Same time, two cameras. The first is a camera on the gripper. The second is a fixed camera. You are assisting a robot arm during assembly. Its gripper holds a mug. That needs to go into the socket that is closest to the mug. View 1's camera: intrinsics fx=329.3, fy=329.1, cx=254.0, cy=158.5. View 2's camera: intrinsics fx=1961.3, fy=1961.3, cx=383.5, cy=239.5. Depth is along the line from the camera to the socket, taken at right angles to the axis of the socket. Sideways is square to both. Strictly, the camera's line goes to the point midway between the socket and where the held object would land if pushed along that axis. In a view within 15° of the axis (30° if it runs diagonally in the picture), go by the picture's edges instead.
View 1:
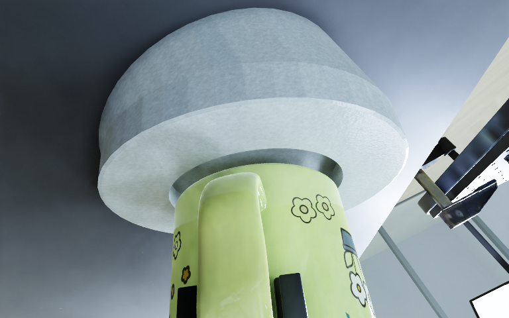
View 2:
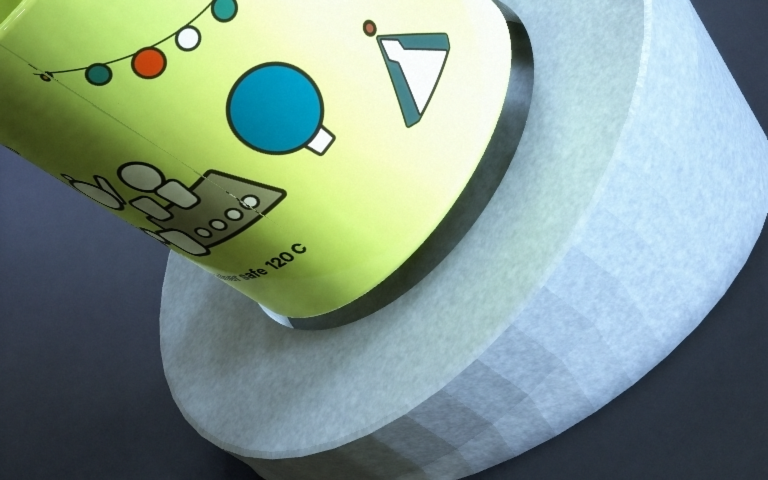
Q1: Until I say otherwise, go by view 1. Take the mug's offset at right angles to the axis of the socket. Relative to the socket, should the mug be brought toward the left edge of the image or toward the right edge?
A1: It should be brought toward the right edge.
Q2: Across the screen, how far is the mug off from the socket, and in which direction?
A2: 0.8 mm to the left
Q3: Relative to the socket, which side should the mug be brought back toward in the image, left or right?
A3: Right
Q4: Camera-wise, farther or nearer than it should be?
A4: Farther
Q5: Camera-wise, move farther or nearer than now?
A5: Nearer
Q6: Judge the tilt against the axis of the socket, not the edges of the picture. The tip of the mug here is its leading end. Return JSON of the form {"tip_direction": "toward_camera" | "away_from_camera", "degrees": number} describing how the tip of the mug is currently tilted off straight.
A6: {"tip_direction": "away_from_camera", "degrees": 5.3}
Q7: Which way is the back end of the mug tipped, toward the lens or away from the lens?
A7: Toward the lens
